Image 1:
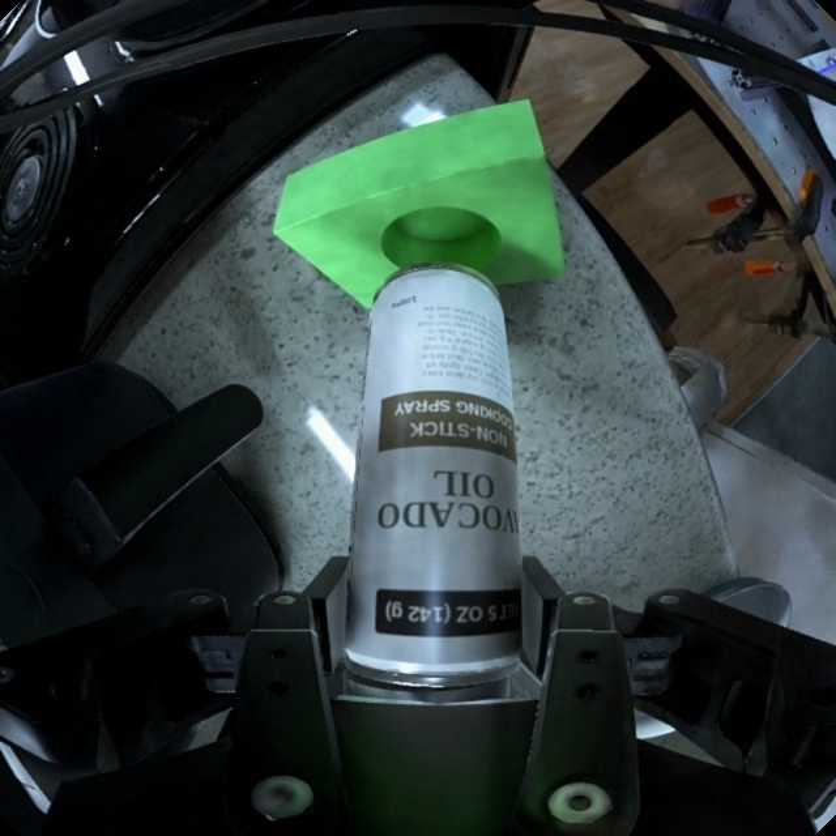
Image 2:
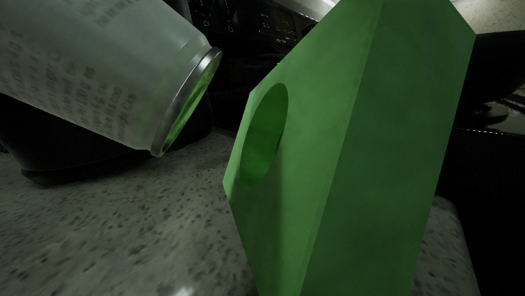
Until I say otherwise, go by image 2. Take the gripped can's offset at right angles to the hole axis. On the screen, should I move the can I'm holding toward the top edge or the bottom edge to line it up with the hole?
bottom
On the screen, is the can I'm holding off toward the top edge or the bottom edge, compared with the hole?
top
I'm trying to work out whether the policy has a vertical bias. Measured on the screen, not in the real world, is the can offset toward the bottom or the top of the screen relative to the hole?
Top
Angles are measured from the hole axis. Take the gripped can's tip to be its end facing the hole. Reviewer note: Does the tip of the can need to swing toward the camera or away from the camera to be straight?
The tip needs to swing 3° toward the camera.
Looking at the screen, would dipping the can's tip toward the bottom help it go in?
No
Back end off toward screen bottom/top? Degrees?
Toward screen top, 13°
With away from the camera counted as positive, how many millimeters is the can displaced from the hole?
2 mm
